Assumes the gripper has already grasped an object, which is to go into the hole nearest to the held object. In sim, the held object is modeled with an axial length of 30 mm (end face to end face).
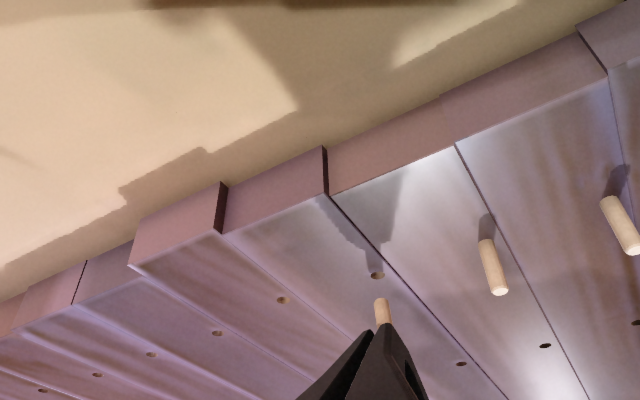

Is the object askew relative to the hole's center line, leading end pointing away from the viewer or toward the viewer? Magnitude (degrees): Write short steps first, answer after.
Leading end at (381, 301)
10 mm back along its center line: (384, 323)
If it were straight, that would be at (384, 326)
The difference has a component of 2.2 px toward the viewer
At about 1.34 px/mm, that's 2.2 / 1.34 = 1.6 mm
Its tail end leans asin(1.6 / 10) = 9° that way, so its leading end points away from the viewer
Final answer: 9° away

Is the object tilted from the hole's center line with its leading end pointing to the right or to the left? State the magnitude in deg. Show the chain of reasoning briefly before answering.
Leading end at (381, 301)
10 mm back along its center line: (384, 323)
If it were straight, that would be at (384, 326)
The difference has a component of 0.9 px to the right
At about 2.83 px/mm, that's 0.9 / 2.83 = 0.3 mm
Its tail end leans asin(0.3 / 10) = 2° that way, so its leading end points to the left
Final answer: 2° left

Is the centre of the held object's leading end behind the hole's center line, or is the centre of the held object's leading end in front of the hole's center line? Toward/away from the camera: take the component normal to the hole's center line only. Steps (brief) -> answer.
Leading end at (381, 301), hole at (377, 275)
Gap along the axis ≈ 9.2 mm
Pushed straight in, it lands at (378, 280)
Its miss has a component of 5.2 px away from the viewer
Scale that way ≈ 1.44 px/mm
Offset = 5.2 / 1.44 = 3.6 mm
Final answer: behind

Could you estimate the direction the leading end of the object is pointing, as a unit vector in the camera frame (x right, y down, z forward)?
[-0.03, -0.62, 0.79]

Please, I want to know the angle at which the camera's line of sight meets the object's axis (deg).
51
